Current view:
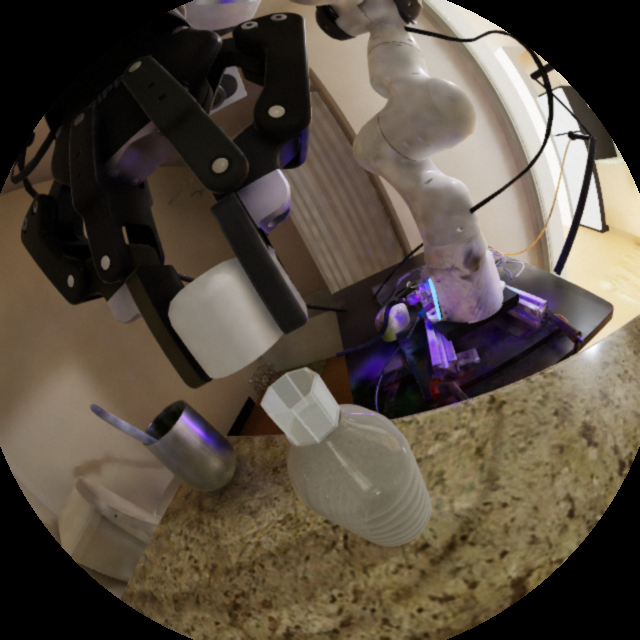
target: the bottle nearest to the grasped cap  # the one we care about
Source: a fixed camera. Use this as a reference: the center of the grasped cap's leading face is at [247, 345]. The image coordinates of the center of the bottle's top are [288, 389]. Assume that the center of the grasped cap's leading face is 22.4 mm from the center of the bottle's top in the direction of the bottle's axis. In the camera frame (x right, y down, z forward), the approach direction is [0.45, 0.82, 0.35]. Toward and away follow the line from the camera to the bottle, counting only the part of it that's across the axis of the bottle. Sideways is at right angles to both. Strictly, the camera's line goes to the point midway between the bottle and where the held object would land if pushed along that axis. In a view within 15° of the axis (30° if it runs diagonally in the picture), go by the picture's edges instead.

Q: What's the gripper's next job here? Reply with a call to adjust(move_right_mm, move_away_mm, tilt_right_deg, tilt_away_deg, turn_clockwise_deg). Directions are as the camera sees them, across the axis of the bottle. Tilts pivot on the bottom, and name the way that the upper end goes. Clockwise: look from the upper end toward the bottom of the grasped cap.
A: adjust(2.3, 4.1, 1, -1, 0)
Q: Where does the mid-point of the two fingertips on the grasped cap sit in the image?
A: [251, 347]
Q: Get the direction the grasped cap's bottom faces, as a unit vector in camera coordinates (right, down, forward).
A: [0.47, 0.81, 0.34]
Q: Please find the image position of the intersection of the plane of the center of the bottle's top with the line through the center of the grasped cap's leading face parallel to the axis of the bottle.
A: [286, 398]
